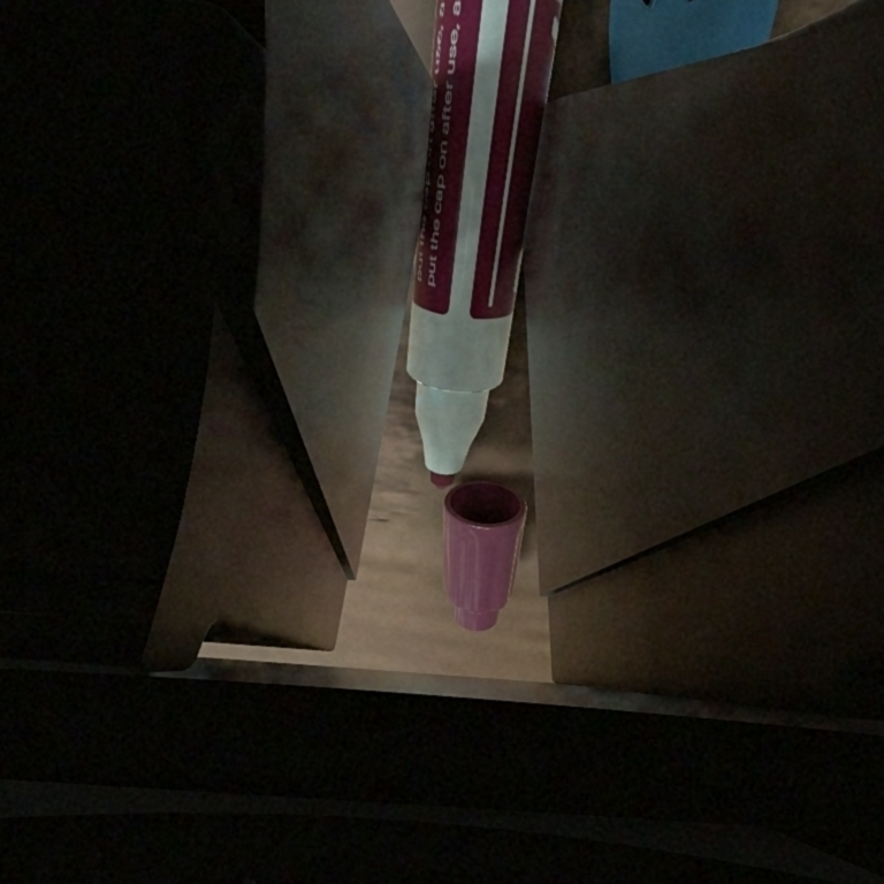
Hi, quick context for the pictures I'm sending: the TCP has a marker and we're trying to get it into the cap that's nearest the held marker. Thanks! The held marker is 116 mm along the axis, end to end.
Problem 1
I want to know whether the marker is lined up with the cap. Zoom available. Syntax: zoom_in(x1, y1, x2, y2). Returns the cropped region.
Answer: zoom_in(330, 290, 590, 550)
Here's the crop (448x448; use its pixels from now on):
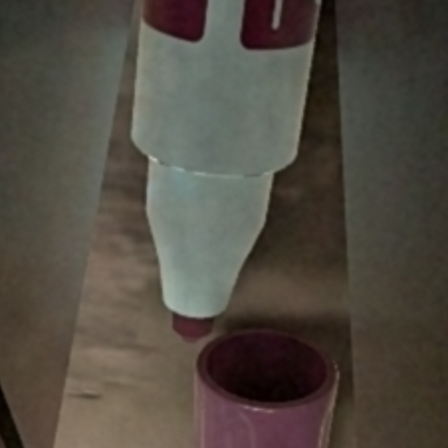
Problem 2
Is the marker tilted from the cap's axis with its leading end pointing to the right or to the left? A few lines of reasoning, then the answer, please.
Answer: Leading end at (190, 337)
30 mm back along its center line: (220, 90)
If it were straight, that would be at (200, 88)
The difference has a component of 20.1 px to the right
At about 9.85 px/mm, that's 20.1 / 9.85 = 2.0 mm
Its rear end leans asin(2.0 / 30) = 4° that way, so its leading end points to the left
=> left
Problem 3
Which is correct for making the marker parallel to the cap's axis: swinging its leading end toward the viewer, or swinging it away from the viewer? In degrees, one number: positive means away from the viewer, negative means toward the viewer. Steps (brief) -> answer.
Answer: Leading end at (190, 337)
30 mm back along its center line: (220, 90)
If it were straight, that would be at (200, 88)
The difference has a component of 0.6 px away from the viewer
At about 3.26 px/mm, that's 0.6 / 3.26 = 0.2 mm
Its rear end leans asin(0.2 / 30) = 0° that way
=> 0
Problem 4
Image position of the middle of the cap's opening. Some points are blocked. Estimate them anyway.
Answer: (266, 366)
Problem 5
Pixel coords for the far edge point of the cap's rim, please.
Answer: (266, 333)
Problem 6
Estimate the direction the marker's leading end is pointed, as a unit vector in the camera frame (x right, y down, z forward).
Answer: [-0.10, 0.87, 0.48]
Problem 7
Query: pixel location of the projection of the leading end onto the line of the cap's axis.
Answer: (268, 341)
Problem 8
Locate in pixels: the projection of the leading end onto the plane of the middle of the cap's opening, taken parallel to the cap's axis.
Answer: (189, 362)
